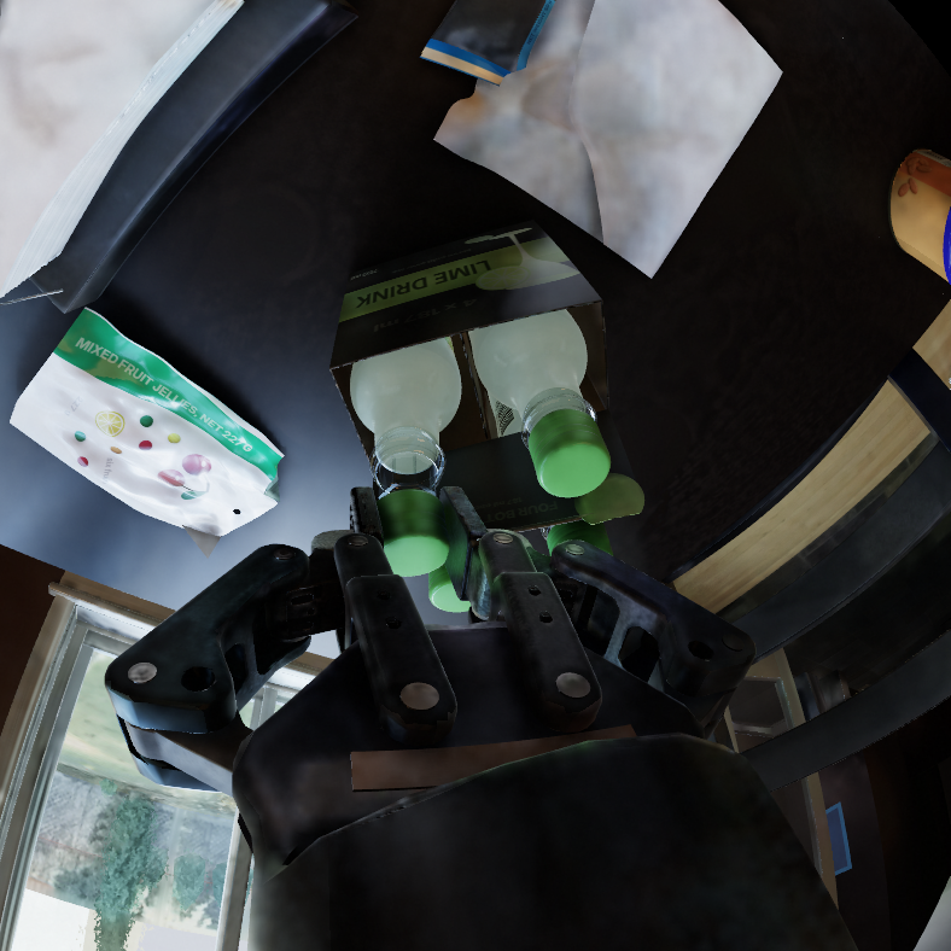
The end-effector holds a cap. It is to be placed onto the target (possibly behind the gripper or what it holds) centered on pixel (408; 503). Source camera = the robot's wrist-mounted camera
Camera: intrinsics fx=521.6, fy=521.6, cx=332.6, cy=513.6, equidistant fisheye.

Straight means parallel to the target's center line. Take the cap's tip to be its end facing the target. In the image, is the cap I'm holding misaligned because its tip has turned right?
No
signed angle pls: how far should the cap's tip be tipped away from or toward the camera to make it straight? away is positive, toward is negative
+5°
